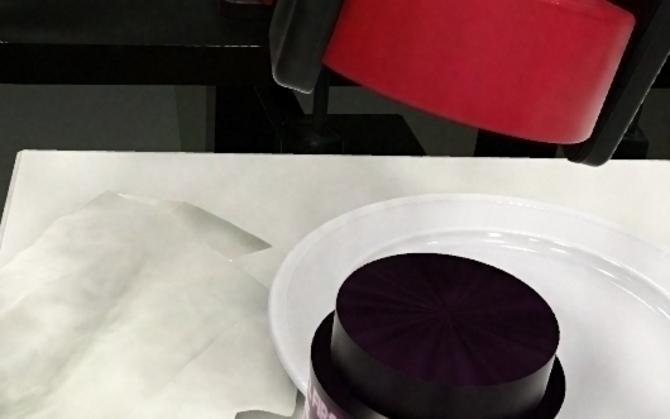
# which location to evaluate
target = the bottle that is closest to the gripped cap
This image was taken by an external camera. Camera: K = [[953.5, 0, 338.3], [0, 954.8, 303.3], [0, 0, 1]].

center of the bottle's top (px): (447, 313)
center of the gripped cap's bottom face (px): (448, 87)
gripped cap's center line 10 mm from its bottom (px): (468, 28)
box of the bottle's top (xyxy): [335, 252, 560, 387]
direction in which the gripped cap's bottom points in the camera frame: [-0.28, 0.87, 0.41]
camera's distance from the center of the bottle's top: 18.0 cm
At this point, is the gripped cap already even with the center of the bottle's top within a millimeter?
no
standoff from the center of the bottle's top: 41.2 mm
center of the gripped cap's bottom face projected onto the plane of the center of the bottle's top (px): (413, 289)
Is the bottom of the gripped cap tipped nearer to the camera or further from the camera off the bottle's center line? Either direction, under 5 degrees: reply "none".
nearer
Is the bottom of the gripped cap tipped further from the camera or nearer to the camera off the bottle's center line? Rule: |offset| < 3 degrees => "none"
nearer
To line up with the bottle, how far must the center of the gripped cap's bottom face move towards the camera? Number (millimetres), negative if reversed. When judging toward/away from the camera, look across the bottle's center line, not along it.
5.9
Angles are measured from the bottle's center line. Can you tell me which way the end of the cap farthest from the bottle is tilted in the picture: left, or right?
Right
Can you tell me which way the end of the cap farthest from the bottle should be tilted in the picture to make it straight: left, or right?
Left
